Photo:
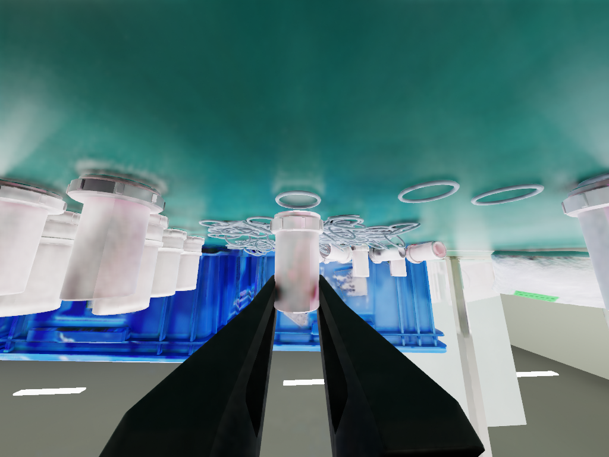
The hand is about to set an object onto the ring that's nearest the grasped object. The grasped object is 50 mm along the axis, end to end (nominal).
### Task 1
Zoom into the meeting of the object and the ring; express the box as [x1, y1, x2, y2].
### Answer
[220, 170, 390, 340]
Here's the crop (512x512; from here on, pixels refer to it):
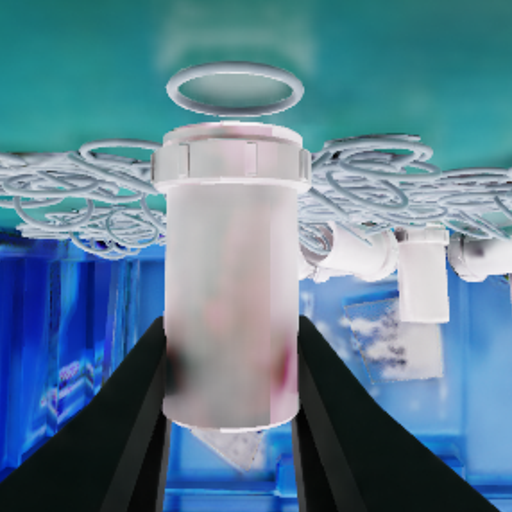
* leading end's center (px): (233, 136)
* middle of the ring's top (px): (235, 96)
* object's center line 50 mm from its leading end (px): (231, 408)
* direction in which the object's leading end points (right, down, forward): [0.00, -0.99, 0.13]
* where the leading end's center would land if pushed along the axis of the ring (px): (233, 114)
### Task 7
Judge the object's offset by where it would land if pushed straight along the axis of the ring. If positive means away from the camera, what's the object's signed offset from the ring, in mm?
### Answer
+9.9 mm
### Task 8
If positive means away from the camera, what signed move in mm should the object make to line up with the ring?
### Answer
-9.9 mm
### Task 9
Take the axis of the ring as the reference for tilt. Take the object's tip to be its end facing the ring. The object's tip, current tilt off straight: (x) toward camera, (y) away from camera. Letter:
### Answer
x
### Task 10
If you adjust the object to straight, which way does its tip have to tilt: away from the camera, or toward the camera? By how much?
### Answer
Away from the camera, 4 degrees
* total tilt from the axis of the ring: 4°
